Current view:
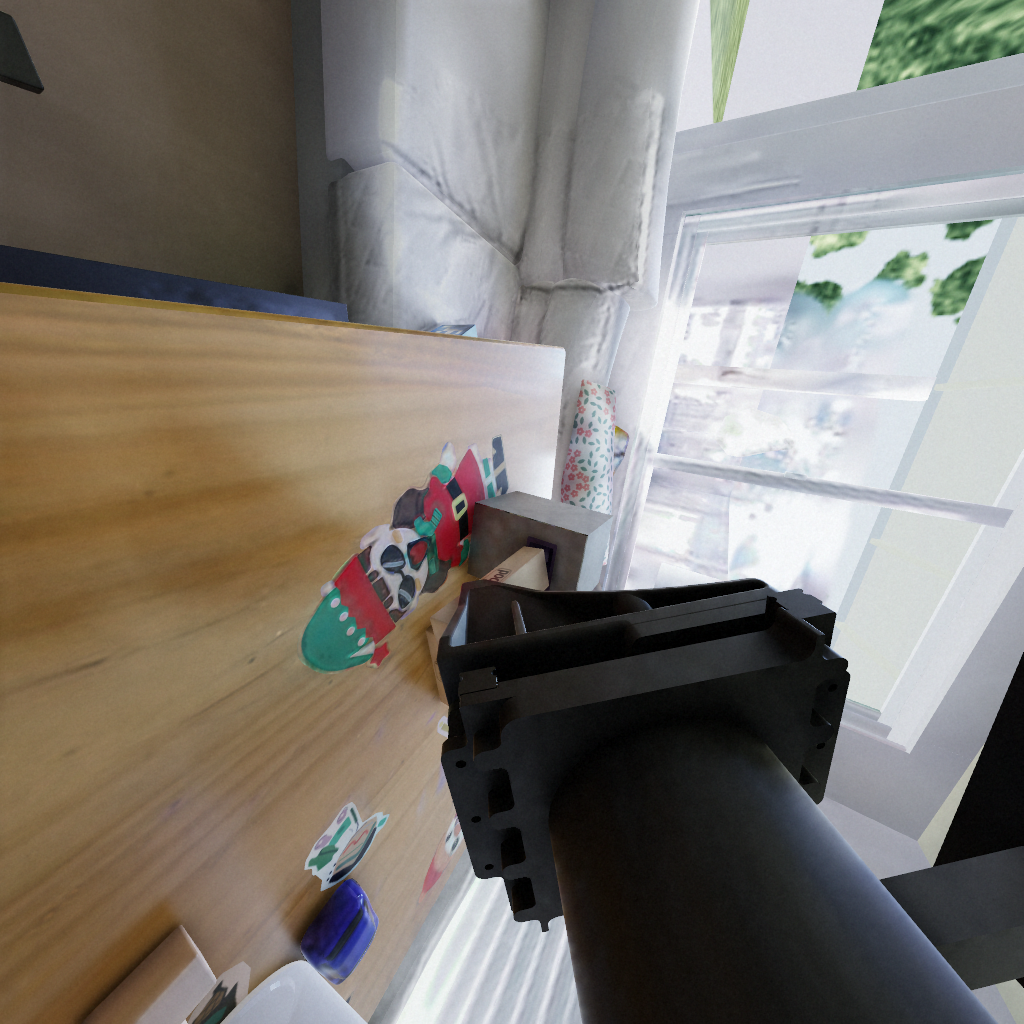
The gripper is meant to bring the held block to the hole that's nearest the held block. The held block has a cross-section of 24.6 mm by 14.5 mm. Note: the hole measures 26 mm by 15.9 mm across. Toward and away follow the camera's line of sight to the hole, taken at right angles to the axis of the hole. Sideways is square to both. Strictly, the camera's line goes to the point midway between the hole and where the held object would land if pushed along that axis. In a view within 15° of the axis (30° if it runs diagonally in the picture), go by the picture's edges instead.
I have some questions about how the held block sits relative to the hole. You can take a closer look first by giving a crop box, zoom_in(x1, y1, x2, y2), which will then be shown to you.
zoom_in(480, 510, 580, 610)
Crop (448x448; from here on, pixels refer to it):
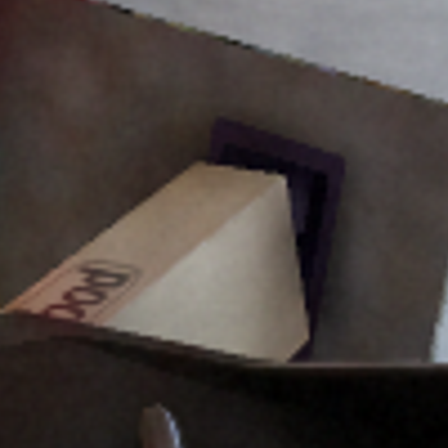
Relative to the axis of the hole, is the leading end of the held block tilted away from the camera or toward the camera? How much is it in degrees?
toward, 12 degrees
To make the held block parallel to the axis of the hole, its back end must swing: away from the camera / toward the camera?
toward
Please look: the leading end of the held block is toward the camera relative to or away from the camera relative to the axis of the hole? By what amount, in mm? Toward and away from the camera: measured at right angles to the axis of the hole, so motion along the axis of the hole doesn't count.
toward, 2.0 mm
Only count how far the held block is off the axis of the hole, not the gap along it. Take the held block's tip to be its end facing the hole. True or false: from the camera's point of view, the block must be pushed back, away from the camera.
True
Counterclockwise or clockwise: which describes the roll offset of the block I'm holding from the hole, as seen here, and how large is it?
Counterclockwise, 13°.
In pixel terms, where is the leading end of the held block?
(254, 249)
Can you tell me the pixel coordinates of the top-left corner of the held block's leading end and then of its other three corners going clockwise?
(195, 159), (288, 173), (312, 339), (222, 319)
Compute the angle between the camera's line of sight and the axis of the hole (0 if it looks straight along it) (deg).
32 degrees
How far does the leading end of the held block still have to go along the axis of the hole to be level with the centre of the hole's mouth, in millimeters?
5.3 mm
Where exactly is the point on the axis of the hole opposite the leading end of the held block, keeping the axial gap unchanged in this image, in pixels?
(244, 257)
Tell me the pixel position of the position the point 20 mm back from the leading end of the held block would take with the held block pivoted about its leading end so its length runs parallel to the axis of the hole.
(183, 300)
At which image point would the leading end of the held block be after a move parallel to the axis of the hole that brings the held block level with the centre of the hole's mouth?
(270, 237)
